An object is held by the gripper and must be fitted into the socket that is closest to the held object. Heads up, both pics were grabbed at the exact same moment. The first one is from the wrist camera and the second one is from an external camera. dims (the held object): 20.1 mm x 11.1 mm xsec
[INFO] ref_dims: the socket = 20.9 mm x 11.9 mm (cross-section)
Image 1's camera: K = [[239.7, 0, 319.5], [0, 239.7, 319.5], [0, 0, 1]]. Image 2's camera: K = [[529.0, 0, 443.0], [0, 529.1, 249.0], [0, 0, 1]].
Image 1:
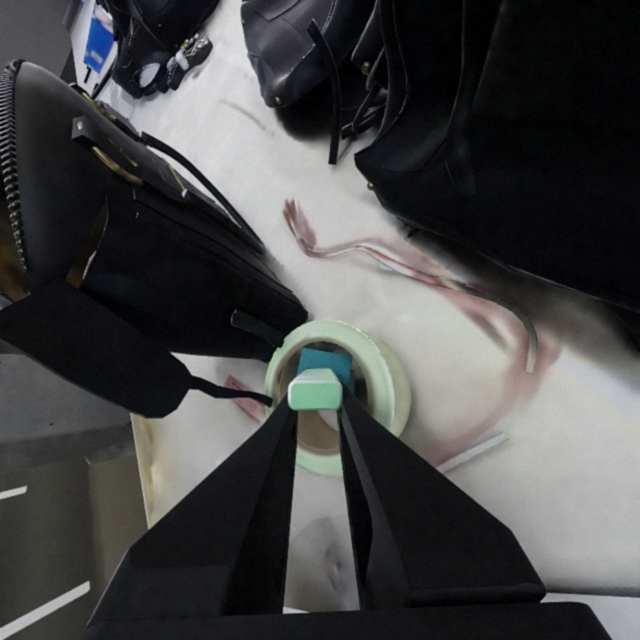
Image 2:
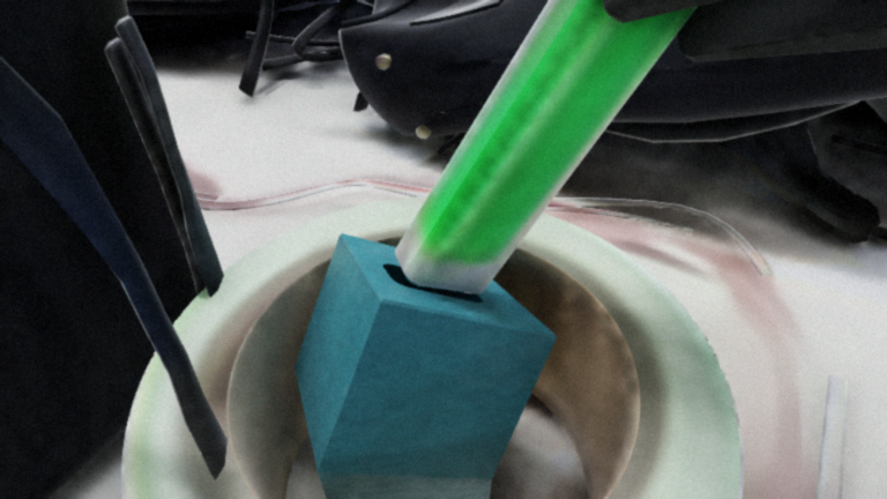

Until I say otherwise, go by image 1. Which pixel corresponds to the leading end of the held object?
(318, 376)
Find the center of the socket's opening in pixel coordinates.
(317, 377)
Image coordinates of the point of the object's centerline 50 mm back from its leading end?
(317, 384)
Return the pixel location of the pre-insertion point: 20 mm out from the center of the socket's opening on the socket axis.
(317, 369)
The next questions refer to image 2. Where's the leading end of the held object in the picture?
(438, 274)
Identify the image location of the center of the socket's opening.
(433, 283)
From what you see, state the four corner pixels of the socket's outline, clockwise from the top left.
(379, 261), (464, 282), (488, 305), (395, 284)
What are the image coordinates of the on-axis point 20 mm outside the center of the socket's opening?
(469, 192)
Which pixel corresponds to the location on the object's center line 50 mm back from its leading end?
(589, 52)
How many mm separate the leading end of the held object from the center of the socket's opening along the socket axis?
1.9 mm
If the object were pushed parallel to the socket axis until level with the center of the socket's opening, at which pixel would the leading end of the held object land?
(434, 282)
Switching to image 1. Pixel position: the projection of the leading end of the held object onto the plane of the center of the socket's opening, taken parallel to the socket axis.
(318, 377)
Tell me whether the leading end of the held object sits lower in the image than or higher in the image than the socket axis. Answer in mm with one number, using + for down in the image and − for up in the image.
-0.3
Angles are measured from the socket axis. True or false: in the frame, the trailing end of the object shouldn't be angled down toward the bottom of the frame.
True
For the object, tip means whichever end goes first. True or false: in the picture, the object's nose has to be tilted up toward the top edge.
False
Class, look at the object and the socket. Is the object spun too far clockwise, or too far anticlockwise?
anticlockwise
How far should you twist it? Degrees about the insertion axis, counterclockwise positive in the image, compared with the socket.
-11
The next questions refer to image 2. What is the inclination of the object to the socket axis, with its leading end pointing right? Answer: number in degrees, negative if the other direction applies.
-11
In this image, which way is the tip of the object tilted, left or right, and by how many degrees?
Left, 11 degrees
